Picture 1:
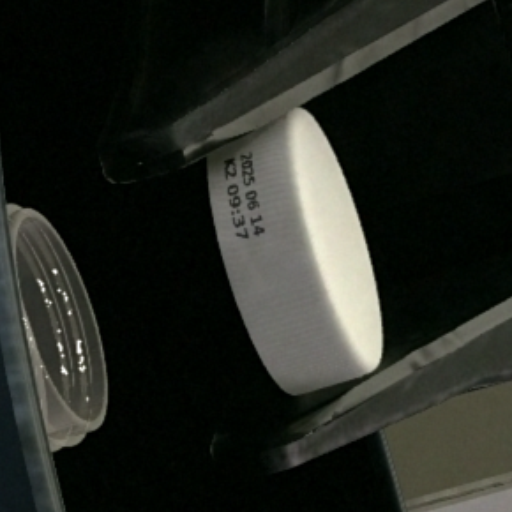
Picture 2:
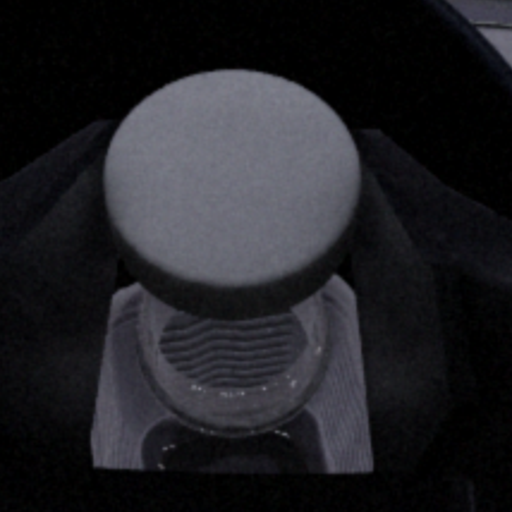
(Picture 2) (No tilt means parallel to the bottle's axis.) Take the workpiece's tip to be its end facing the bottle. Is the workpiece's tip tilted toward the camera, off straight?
Yes.

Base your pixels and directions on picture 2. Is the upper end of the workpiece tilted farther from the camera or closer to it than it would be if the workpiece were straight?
farther

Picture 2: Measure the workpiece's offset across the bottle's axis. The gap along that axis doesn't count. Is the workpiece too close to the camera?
No.

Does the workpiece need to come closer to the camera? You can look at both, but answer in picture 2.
Yes.

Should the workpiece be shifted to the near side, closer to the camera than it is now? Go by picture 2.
Yes

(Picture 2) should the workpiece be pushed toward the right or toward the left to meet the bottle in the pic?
toward the left

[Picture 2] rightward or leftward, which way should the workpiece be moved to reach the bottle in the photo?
leftward

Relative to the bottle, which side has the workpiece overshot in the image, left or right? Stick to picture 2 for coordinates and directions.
Right
